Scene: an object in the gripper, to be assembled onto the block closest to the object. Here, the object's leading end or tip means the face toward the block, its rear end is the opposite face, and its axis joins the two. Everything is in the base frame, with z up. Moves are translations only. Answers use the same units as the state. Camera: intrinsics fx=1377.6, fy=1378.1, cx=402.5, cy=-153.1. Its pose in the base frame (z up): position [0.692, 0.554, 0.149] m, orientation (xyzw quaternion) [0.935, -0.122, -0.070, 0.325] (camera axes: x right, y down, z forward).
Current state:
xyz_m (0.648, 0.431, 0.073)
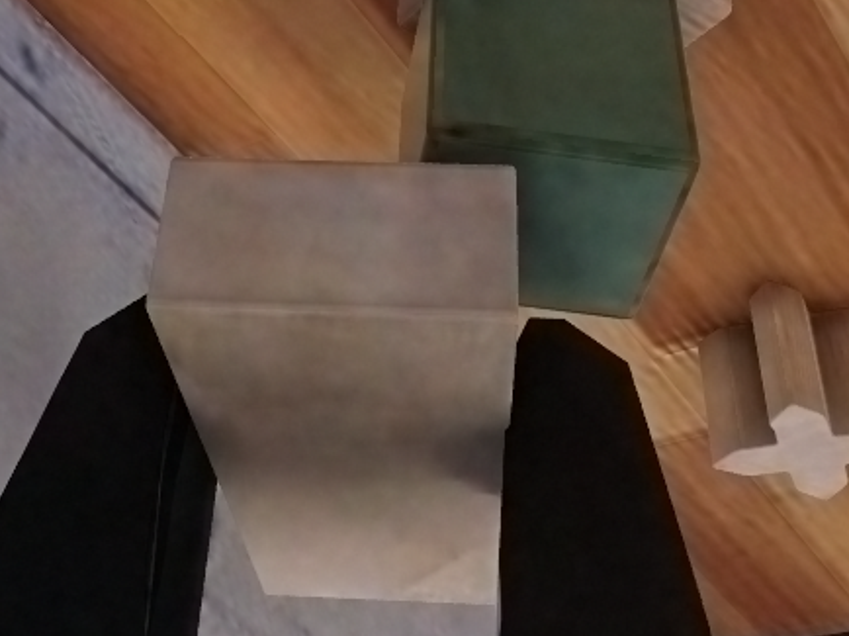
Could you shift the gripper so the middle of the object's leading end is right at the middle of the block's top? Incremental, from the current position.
(0.021, 0.007, -0.009)
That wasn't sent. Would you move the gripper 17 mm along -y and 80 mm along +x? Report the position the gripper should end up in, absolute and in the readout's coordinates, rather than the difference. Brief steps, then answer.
Now at (0.648, 0.431, 0.073)
Move by (0.080, -0.017, 0.000)
x: 0.648 + 0.080 = 0.728
y: 0.431 - 0.017 = 0.414
z: 0.073 + 0.000 = 0.073
Answer: (0.728, 0.414, 0.073)
